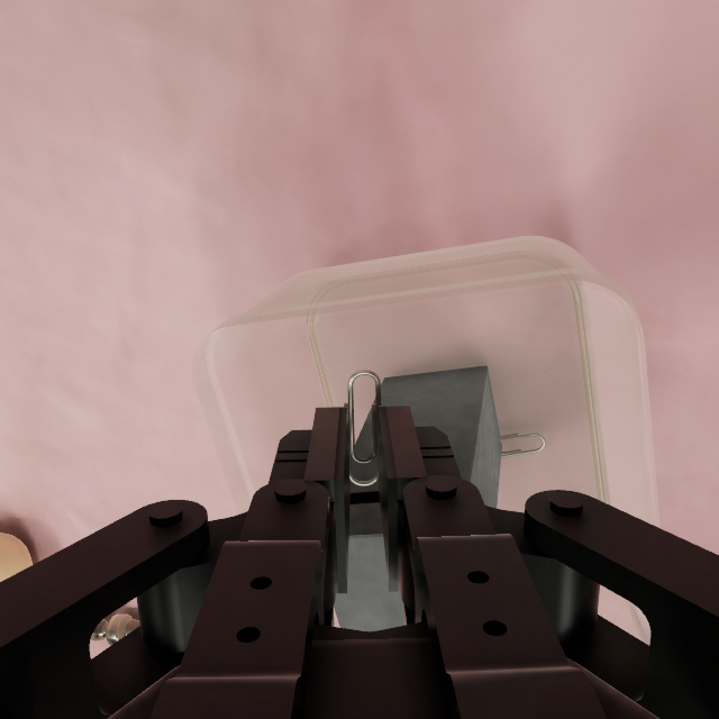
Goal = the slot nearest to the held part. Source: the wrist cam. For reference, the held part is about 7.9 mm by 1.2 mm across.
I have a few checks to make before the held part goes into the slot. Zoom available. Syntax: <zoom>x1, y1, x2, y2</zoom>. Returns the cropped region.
<zoom>280, 390, 480, 590</zoom>
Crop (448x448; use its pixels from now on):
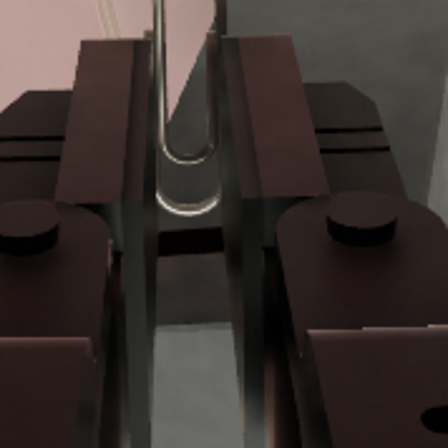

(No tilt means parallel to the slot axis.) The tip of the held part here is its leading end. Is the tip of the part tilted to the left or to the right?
The tip is tilted to the left.

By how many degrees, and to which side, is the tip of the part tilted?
11.5° to the left

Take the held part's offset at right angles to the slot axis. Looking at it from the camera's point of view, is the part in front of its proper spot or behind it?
front

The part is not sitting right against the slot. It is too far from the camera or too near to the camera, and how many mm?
Too near to the camera, by 5 mm.

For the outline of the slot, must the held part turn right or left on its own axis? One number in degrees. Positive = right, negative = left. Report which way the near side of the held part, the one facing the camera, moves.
-15.3

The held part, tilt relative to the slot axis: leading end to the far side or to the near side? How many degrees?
3.2° to the far side

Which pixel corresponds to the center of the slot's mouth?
(202, 240)

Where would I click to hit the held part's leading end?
(189, 215)

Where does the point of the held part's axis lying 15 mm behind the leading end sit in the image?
(186, 83)

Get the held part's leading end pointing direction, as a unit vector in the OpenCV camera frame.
[0.02, 0.92, 0.39]

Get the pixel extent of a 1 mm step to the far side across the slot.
5.1

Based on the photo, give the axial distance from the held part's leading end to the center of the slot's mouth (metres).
0.006
